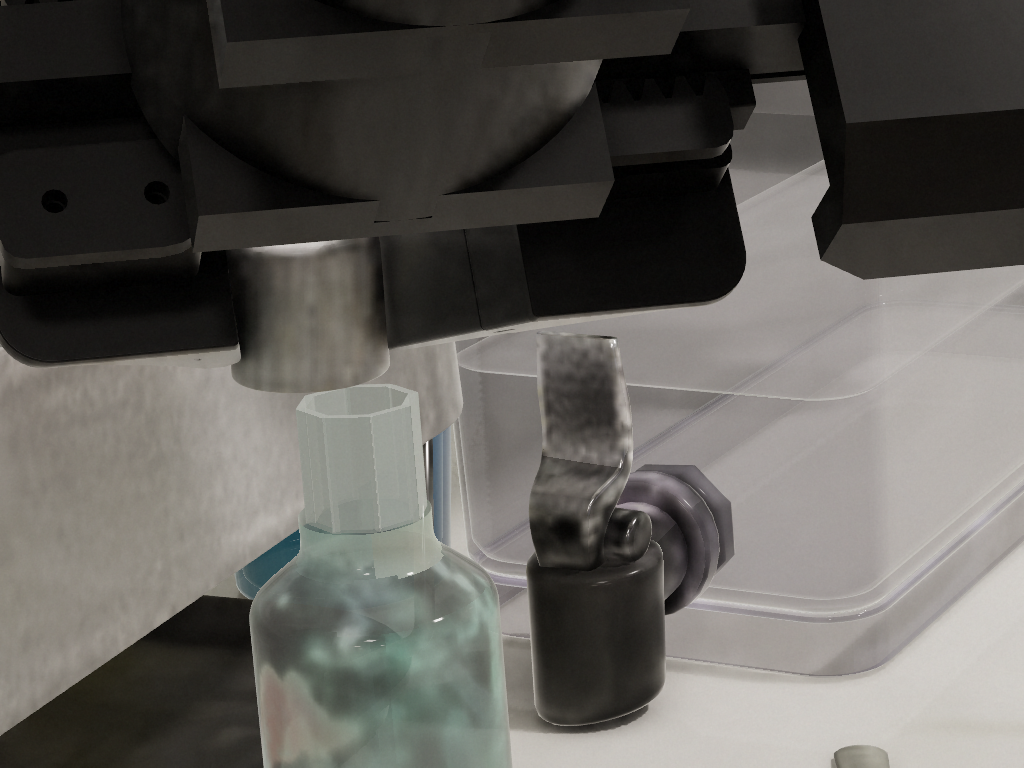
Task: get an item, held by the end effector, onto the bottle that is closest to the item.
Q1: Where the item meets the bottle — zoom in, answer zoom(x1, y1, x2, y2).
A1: zoom(180, 160, 520, 500)
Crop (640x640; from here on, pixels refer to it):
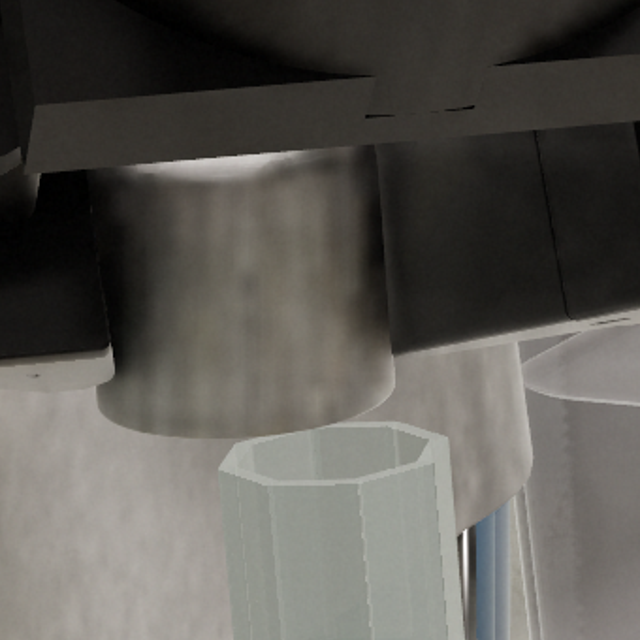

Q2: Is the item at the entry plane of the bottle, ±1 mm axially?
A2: No

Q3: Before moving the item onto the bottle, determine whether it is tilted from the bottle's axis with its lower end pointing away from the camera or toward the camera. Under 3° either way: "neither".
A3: neither

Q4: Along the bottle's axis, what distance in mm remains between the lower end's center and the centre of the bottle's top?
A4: 4.2 mm

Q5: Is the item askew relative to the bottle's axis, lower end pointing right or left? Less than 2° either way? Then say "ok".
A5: ok

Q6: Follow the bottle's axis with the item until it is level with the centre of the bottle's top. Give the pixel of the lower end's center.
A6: [251, 448]

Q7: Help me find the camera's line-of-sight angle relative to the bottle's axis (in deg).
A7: 74°

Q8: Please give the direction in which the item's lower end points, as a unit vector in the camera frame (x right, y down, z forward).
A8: [0.05, 0.96, 0.29]

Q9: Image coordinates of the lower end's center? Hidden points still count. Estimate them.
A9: [246, 396]
